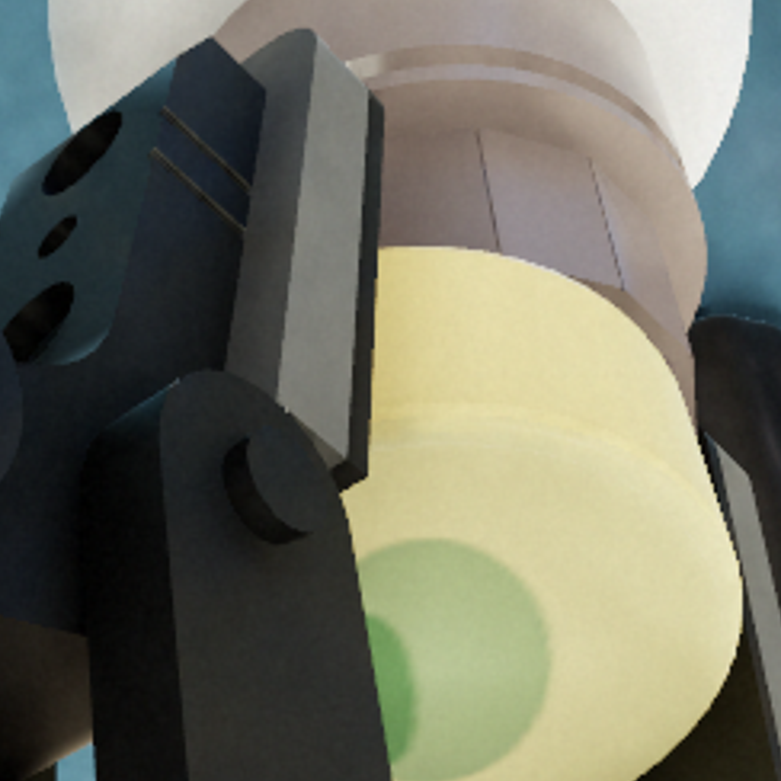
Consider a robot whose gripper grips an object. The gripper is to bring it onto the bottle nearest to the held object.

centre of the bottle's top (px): (465, 438)
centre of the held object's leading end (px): (406, 472)
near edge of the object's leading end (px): (372, 239)
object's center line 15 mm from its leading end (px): (424, 633)
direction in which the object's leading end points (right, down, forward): [-0.13, -0.61, 0.79]
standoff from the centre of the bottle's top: 0.003 m
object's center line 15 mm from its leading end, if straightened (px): (425, 652)
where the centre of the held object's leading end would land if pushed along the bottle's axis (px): (403, 444)

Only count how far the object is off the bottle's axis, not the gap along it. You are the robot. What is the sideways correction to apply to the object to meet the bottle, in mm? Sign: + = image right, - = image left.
+4 mm

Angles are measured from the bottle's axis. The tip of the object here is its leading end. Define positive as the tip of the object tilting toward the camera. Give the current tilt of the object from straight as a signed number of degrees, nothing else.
-7
